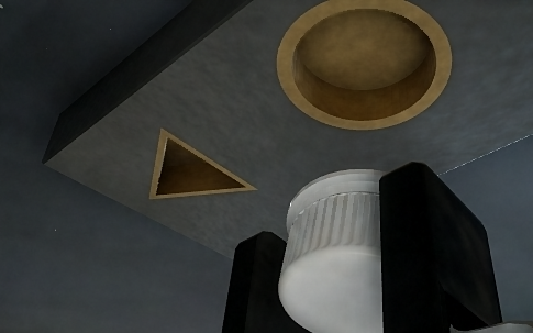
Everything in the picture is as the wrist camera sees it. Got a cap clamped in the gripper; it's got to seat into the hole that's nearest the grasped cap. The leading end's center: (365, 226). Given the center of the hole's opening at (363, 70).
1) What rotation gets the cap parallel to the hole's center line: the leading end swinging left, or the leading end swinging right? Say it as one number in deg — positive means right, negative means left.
-5

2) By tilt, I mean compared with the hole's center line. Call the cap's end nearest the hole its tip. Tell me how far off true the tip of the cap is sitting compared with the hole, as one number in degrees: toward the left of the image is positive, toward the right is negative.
-5°

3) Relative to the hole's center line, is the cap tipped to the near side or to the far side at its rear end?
Near side

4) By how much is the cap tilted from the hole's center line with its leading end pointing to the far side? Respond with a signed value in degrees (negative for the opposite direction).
+10

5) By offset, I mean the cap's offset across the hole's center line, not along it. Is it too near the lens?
No

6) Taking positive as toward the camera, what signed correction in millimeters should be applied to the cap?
+1.6 mm
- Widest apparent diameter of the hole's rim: 145 px
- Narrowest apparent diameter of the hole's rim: 112 px
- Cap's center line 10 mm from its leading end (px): (361, 272)
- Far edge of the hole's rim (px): (364, 120)
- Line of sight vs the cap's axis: 48°
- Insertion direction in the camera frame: [0.00, -0.84, 0.55]
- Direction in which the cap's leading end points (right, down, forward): [0.09, -0.73, 0.68]
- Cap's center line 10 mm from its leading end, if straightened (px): (367, 277)
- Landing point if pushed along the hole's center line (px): (362, 76)
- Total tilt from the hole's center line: 11°
